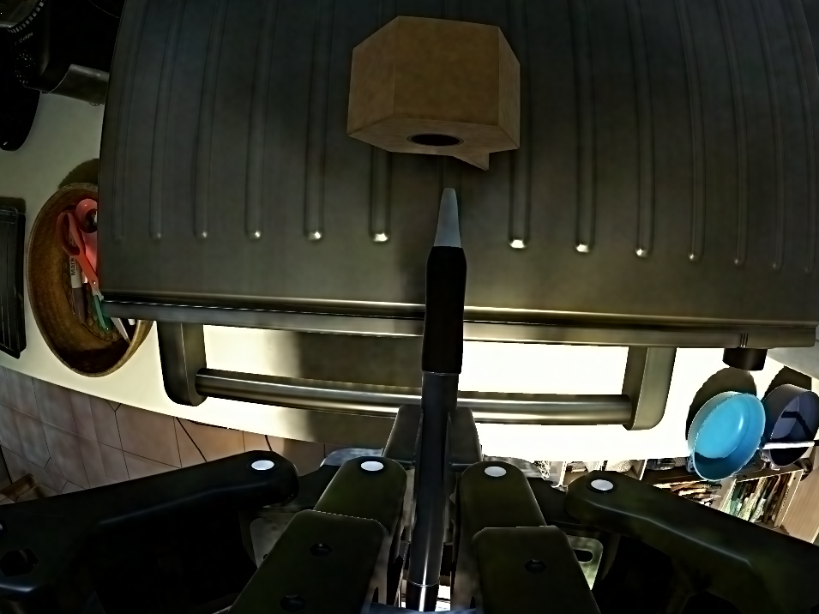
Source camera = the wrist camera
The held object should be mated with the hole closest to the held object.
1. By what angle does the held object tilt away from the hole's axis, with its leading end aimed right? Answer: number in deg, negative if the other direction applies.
-0.9
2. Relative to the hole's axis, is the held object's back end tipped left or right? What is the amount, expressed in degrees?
Right, 0.9°
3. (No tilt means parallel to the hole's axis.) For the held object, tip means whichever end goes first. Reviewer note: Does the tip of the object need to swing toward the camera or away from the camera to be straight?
The tip needs to swing 8.1° toward the camera.
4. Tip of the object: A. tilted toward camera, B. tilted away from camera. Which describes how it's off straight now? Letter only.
B
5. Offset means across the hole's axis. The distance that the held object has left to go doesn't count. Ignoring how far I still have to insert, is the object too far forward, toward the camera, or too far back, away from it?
It's too far forward.
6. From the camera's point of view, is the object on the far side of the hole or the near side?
The near side
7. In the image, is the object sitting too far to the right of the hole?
Yes
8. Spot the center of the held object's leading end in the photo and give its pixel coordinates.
(449, 188)
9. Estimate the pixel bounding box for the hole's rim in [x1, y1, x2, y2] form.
[410, 134, 459, 145]
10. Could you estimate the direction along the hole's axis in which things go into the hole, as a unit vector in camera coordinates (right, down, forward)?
[0.05, -0.99, -0.16]
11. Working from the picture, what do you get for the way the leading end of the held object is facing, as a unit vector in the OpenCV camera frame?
[0.05, -1.00, -0.02]
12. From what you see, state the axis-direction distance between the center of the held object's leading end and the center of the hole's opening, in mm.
15 mm
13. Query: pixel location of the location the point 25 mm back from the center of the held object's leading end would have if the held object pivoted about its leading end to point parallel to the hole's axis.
(444, 281)
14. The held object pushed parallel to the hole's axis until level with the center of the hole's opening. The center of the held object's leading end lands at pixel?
(451, 134)
